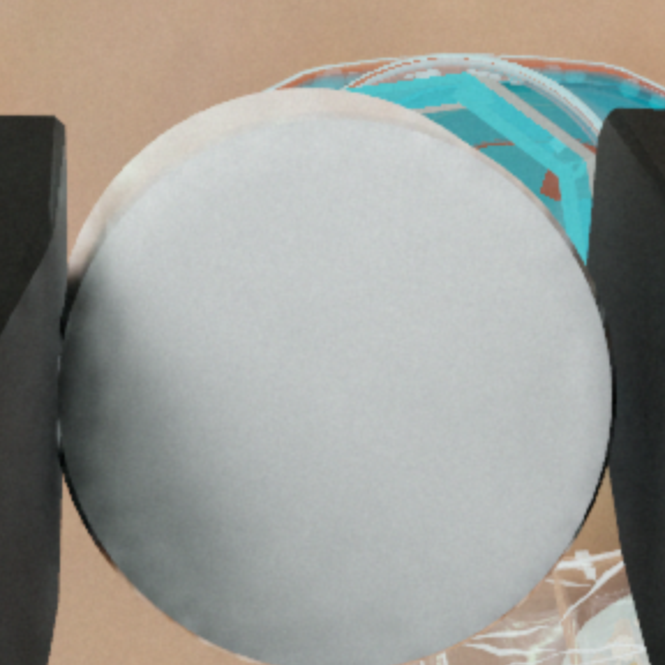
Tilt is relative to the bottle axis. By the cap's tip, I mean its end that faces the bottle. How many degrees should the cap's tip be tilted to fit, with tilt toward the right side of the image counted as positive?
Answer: 12°

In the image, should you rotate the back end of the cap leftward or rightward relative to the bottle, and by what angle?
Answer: Leftward, 12°

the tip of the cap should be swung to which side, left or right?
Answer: right

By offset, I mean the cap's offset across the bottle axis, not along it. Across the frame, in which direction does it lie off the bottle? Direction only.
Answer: left

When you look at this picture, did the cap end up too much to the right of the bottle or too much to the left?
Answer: left

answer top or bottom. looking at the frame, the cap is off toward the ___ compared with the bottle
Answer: bottom

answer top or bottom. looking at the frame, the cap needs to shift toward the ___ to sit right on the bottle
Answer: top

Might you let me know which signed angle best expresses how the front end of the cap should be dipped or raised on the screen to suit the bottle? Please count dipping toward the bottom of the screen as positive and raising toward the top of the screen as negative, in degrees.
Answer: +2°

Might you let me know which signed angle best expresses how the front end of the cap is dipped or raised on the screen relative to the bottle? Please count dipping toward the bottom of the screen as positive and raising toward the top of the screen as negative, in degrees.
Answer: -2°
